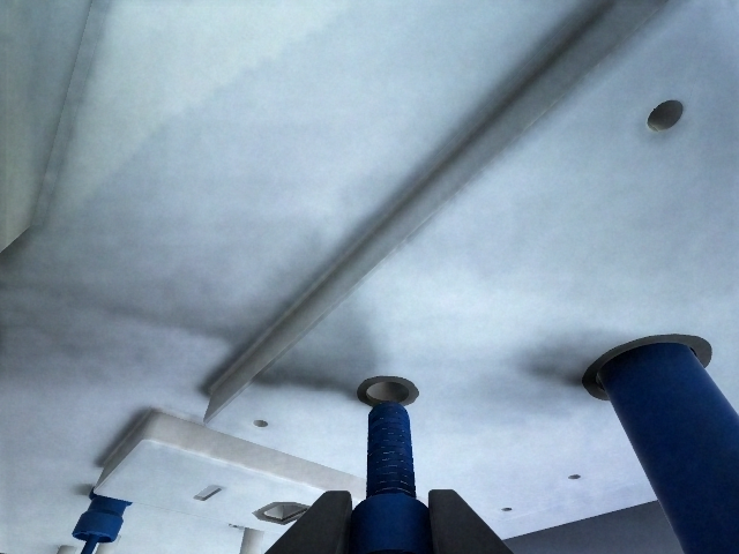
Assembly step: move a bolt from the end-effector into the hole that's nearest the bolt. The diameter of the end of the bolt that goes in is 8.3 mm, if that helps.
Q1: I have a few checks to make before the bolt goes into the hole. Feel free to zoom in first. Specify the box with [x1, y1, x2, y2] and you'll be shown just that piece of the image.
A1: [250, 284, 520, 554]
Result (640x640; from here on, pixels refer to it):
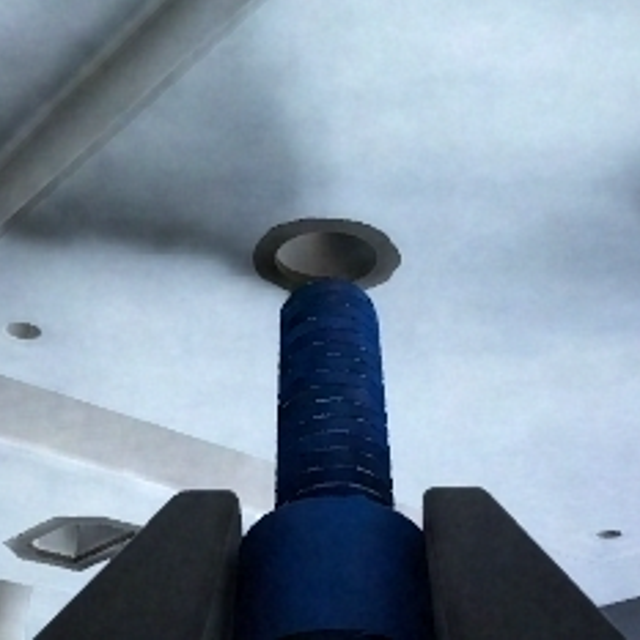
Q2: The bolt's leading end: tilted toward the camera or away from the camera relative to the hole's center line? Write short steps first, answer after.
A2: If it were straight, the bolt would be seen about 62° from end-on
It's seen about 46° from end-on
Its rear end leans 62 - 46 = 16° toward the camera, so its leading end points away from the camera
Answer: away
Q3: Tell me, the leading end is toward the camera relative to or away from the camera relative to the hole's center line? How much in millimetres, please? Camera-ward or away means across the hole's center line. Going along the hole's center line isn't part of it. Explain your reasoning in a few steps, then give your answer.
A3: Leading end at (329, 316), hole at (326, 259)
Gap along the axis ≈ 4.3 mm
Pushed straight in, it lands at (327, 270)
Its miss has a component of 10.7 px away from the camera
Scale that way ≈ 6.06 px/mm
Offset = 10.7 / 6.06 = 1.8 mm
Answer: 1.8 mm away
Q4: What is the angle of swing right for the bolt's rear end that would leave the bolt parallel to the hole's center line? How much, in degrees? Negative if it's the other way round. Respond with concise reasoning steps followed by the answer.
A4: Leading end at (329, 316)
20 mm back along its center line: (334, 549)
If it were straight, that would be at (336, 590)
The difference has a component of 1.7 px left
At about 15.02 px/mm, that's 1.7 / 15.02 = 0.1 mm
Its rear end leans asin(0.1 / 20) = 0° that way
Answer: 0
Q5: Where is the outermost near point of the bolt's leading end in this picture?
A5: (328, 278)
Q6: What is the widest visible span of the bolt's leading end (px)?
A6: 98
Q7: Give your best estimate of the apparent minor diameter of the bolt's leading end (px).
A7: 72
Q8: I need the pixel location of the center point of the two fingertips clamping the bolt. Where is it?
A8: (350, 528)
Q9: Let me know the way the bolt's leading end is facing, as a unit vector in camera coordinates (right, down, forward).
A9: [0.03, -0.44, 0.90]
